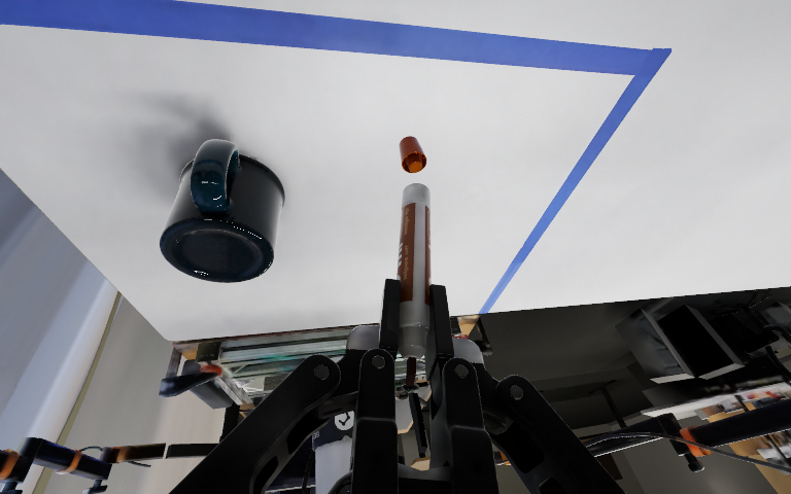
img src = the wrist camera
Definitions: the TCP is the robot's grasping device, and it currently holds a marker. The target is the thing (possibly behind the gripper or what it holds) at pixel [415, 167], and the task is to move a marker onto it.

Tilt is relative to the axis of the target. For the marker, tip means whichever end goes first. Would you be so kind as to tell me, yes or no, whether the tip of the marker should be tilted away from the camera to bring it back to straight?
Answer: No
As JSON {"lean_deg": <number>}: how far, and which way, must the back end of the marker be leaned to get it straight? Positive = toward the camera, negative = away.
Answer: {"lean_deg": -4}
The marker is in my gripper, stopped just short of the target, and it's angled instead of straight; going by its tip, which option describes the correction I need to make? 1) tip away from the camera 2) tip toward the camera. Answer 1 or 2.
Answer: 2
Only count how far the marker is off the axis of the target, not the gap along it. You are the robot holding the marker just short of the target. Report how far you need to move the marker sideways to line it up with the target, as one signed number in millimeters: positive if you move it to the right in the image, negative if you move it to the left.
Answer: +4.8 mm
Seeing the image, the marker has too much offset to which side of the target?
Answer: The left
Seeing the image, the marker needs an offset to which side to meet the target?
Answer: The right
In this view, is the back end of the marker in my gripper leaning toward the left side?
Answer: Yes
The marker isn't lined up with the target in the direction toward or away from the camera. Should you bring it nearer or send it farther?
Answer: Farther
